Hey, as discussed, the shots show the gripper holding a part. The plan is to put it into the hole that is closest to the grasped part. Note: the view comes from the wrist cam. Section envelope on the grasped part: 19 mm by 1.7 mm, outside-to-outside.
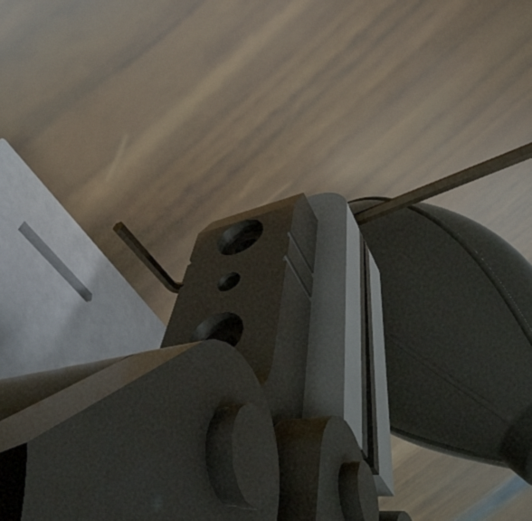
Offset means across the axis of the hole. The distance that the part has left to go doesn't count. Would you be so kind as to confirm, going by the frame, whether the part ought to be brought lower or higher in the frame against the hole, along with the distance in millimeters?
Higher, 4.6 mm
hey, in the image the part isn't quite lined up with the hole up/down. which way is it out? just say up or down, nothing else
down
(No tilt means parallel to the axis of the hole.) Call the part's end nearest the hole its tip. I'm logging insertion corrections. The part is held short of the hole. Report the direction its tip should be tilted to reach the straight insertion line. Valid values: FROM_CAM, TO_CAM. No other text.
FROM_CAM
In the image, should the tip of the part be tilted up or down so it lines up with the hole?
up
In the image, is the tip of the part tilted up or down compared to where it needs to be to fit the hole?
down
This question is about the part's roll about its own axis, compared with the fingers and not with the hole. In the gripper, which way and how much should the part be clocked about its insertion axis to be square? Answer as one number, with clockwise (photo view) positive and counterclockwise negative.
10.0°
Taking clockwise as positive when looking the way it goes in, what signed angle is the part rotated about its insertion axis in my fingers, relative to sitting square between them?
-10.0°
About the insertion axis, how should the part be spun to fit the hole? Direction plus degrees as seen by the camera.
CW 11.2°
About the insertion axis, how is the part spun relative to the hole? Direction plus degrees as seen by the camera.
CCW 11.2°
